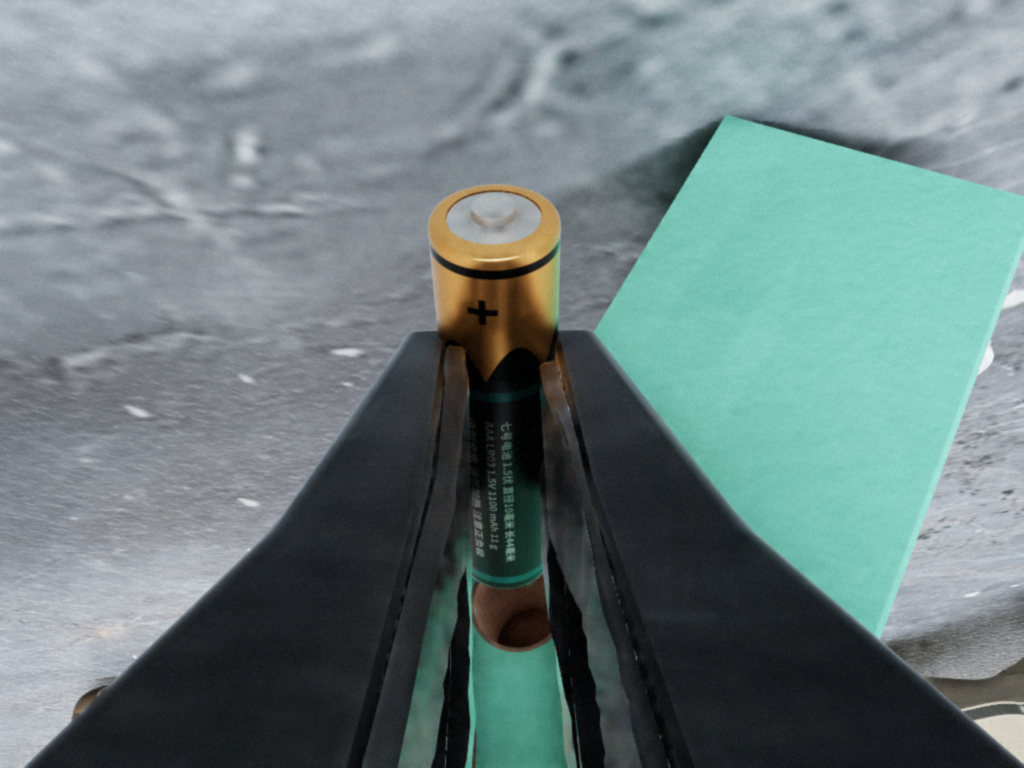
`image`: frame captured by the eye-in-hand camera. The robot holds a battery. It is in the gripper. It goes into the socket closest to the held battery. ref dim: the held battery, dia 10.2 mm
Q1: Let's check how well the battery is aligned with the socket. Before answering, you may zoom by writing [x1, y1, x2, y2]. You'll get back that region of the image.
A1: [190, 238, 720, 768]
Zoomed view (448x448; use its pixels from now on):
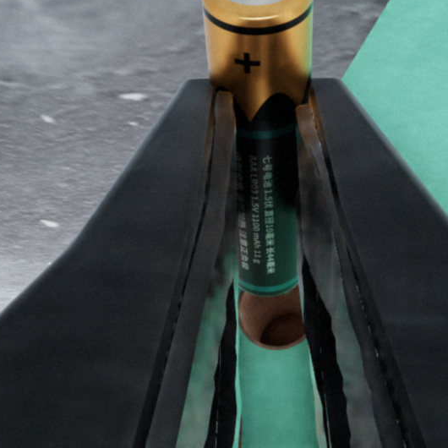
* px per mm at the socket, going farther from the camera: 6.9
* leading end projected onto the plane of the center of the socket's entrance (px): (277, 294)
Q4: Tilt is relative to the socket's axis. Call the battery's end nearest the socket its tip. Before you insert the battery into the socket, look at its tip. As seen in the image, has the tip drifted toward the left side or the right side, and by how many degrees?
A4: The left side, 11 degrees
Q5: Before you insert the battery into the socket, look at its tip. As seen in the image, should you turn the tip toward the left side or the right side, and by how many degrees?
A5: The right side, 11 degrees
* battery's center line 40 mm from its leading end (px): (258, 14)
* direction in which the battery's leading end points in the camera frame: [0.02, 0.72, 0.69]
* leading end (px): (267, 266)
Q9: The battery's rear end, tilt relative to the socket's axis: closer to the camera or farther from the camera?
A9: farther
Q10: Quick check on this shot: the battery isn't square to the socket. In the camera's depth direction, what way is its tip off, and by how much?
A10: Toward the camera, 12°
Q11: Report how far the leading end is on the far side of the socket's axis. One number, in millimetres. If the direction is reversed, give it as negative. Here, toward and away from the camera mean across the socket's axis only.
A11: +2
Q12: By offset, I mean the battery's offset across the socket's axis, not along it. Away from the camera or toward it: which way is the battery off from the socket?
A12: away
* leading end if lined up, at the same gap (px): (267, 280)
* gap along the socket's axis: 11 mm
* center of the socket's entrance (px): (277, 307)
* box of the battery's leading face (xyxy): [228, 235, 306, 300]
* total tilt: 16°
